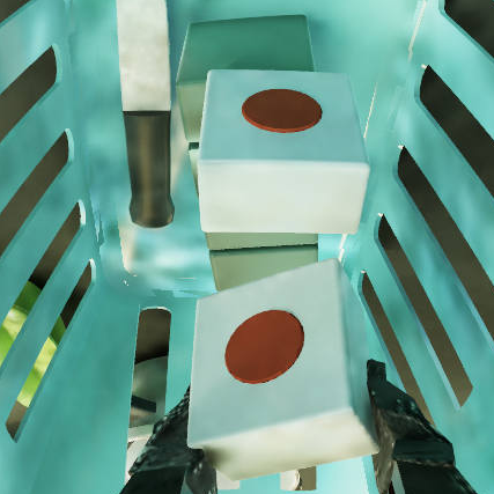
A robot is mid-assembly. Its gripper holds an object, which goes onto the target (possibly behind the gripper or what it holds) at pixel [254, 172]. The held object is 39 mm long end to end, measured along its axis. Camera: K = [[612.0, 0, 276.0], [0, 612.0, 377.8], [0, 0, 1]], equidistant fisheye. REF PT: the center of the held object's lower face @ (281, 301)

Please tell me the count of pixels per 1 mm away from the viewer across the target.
2.7
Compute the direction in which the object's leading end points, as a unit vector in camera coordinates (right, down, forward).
[-0.02, -0.84, 0.54]
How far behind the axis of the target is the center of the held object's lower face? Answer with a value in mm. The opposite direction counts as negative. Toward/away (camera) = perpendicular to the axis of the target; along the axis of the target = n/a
3.4
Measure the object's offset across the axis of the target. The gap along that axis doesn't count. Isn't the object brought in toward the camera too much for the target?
No
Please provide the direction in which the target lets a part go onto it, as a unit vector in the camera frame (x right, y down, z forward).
[-0.02, -0.85, 0.53]
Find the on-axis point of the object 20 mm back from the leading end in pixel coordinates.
(283, 372)
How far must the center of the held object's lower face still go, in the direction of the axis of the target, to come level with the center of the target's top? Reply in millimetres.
45.1 mm
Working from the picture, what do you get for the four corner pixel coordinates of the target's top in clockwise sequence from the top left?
(186, 149), (318, 140), (318, 195), (196, 202)
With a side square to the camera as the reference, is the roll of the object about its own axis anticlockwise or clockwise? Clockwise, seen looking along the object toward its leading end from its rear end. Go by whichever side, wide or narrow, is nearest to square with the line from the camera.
anticlockwise
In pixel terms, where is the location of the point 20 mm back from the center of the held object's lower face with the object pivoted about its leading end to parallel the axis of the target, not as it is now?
(283, 372)
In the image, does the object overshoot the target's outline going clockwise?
No.
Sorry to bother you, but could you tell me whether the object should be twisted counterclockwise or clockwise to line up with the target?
Clockwise
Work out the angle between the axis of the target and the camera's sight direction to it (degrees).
38
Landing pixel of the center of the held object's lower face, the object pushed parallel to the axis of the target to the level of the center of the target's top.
(276, 180)
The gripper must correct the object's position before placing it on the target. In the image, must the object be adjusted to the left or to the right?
To the left
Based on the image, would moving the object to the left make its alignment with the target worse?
No
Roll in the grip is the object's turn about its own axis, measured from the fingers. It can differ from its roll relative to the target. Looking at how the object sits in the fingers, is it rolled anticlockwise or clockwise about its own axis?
anticlockwise
